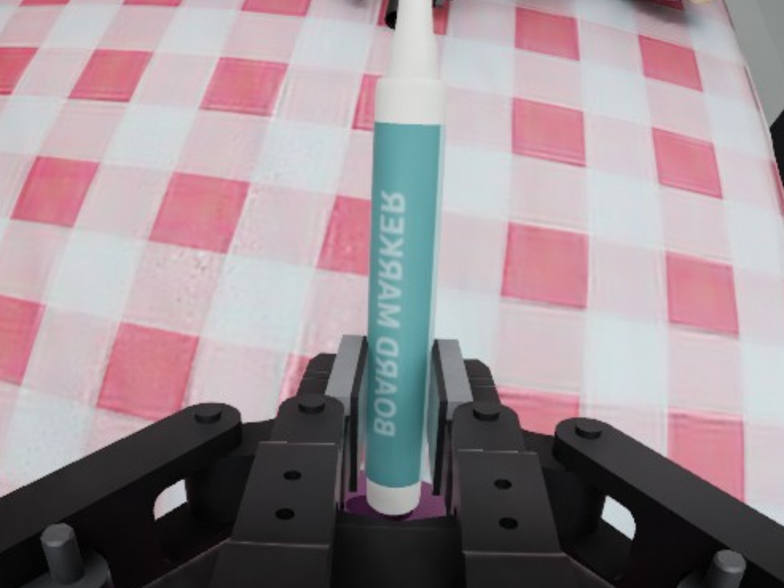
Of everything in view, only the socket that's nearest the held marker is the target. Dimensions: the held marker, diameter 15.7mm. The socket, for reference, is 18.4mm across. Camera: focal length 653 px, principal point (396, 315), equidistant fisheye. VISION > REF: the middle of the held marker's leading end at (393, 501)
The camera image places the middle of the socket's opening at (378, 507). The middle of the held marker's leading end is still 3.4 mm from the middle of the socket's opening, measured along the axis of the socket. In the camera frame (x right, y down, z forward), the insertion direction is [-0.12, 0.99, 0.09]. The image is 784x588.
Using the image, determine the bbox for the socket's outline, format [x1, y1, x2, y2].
[345, 495, 412, 521]

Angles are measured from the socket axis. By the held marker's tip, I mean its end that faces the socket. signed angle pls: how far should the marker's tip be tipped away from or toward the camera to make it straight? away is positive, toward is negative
-14°

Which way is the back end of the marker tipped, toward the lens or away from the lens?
Toward the lens

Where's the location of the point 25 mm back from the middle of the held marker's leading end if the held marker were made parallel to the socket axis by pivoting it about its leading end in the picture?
(404, 411)

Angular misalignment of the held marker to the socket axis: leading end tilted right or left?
Right

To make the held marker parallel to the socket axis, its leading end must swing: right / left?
Left

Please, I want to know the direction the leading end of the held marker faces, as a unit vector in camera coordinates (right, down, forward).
[-0.04, 0.94, 0.33]

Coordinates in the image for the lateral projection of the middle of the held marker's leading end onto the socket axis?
(380, 496)

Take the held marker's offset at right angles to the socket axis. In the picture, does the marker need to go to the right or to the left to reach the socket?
It needs to go to the left.

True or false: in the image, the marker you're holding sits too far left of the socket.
False

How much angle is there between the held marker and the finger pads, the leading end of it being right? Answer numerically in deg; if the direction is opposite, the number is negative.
0

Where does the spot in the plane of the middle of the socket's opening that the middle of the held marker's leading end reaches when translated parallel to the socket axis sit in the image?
(391, 513)

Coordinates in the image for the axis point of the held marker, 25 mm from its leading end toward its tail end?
(396, 419)

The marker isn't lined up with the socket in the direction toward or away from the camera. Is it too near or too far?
Too near

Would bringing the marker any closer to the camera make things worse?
Yes
